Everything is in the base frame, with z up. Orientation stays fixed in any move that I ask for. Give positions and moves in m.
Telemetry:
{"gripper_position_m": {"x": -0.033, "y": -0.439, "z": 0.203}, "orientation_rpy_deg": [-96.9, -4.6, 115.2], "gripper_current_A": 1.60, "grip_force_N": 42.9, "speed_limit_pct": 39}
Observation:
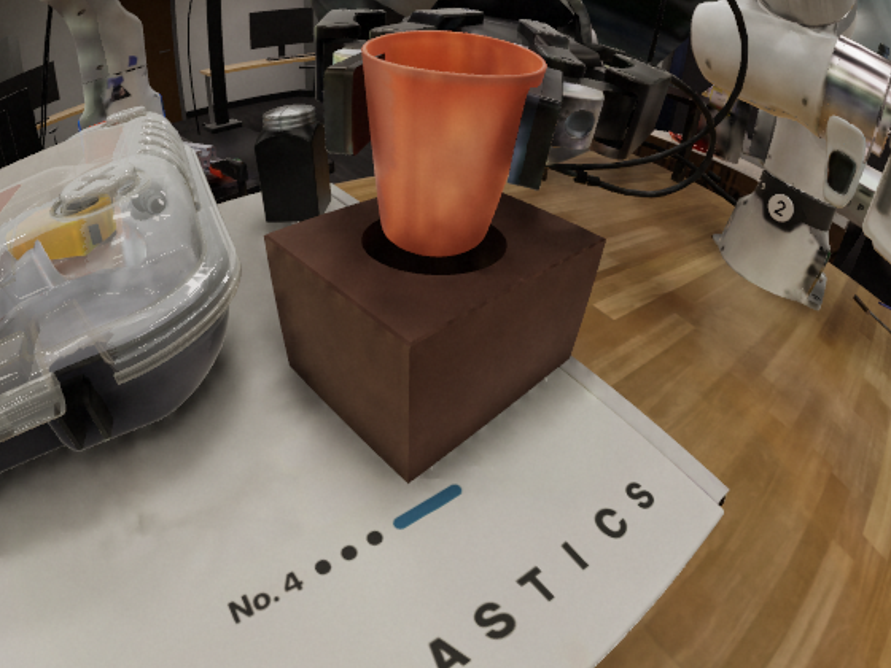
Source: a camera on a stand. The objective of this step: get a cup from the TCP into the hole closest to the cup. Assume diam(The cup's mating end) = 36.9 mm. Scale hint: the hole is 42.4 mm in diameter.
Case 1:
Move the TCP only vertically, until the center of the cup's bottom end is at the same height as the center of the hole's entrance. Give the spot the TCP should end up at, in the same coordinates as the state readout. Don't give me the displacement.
{"x": -0.033, "y": -0.439, "z": 0.199}

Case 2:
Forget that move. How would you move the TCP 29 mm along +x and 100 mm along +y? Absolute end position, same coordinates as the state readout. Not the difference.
{"x": -0.004, "y": -0.339, "z": 0.203}
